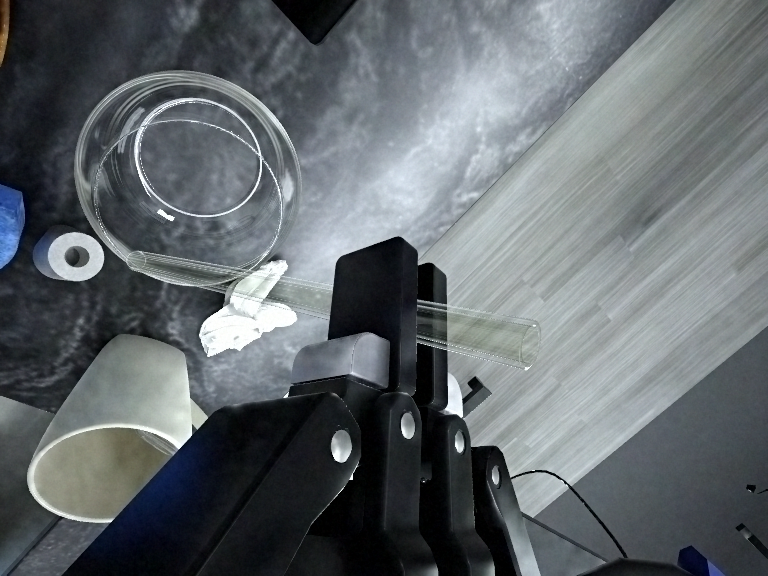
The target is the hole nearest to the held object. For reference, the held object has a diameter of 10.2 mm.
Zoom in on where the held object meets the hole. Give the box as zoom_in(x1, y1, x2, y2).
zoom_in(50, 180, 210, 340)
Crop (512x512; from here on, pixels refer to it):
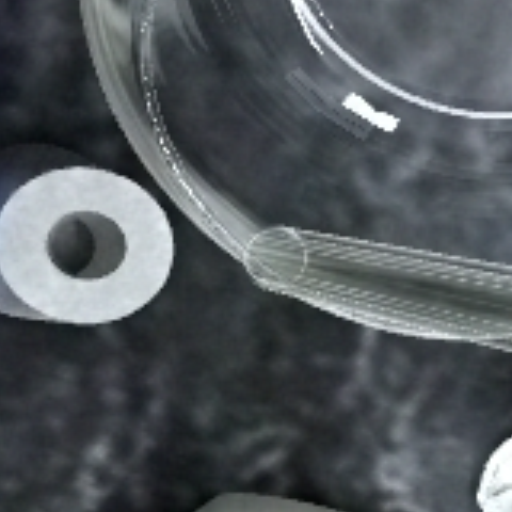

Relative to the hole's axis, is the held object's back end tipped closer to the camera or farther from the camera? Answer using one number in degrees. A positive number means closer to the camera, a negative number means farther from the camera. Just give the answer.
3

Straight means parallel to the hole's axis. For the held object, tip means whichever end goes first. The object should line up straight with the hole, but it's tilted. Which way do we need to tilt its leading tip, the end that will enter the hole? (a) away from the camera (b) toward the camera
b

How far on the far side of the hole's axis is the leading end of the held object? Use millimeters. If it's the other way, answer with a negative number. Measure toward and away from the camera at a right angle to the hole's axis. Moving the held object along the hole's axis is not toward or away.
0

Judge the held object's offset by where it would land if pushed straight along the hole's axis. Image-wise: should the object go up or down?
Up

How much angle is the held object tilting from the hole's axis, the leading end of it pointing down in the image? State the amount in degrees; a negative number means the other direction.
-4

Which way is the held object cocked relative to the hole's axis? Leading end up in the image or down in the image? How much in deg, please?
4° up

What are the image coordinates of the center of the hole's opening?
[87, 245]

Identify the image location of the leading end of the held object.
[275, 258]

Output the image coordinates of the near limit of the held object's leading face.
[240, 257]

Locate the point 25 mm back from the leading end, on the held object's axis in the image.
[339, 271]

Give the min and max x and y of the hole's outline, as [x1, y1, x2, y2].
[46, 210, 126, 280]

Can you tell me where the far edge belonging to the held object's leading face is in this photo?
[309, 258]

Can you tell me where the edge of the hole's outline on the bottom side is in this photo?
[87, 280]

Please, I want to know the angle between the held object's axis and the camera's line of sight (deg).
20

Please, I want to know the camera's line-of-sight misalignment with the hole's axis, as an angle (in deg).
17

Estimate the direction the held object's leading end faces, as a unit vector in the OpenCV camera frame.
[-0.74, -0.12, 0.66]

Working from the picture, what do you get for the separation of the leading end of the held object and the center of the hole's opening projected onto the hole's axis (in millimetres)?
84

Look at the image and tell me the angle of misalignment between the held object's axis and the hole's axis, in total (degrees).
5
